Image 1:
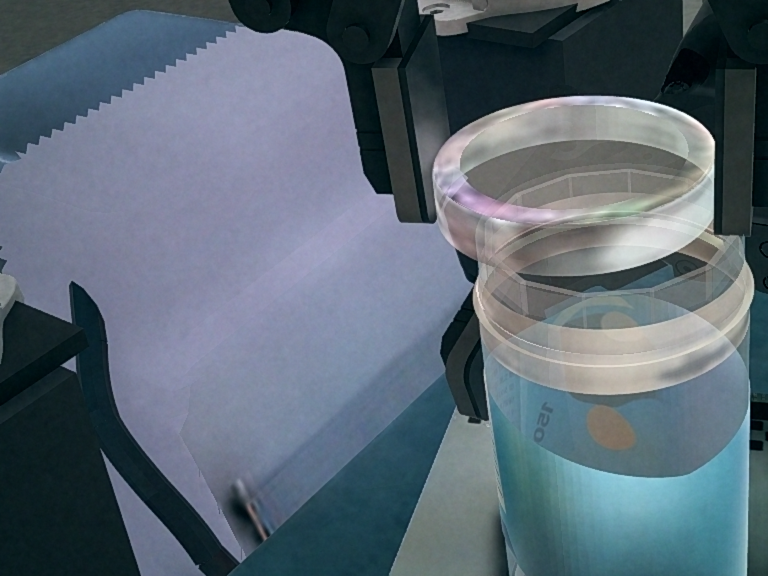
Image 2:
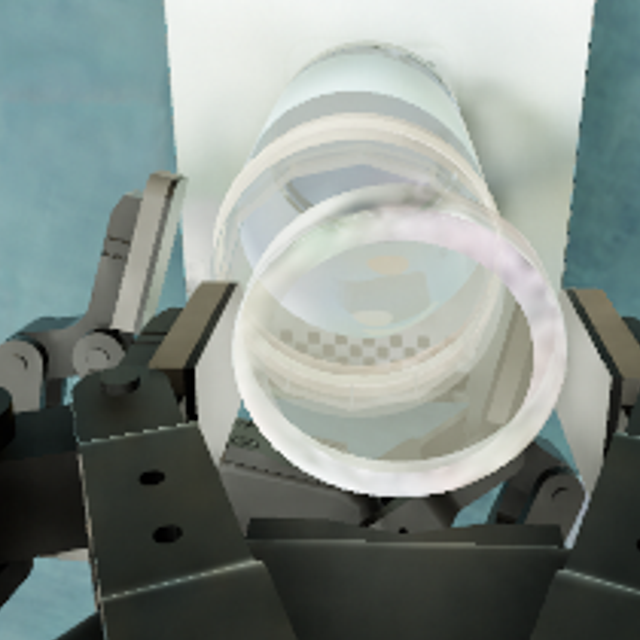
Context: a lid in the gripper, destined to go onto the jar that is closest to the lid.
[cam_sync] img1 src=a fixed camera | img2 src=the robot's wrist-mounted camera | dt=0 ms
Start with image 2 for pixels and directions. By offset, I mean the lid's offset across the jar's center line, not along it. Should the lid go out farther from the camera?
No
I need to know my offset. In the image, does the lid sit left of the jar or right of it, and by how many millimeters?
Right of it, 7.6 mm
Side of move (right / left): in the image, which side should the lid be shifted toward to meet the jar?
Left
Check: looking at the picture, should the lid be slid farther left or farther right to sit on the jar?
Farther left
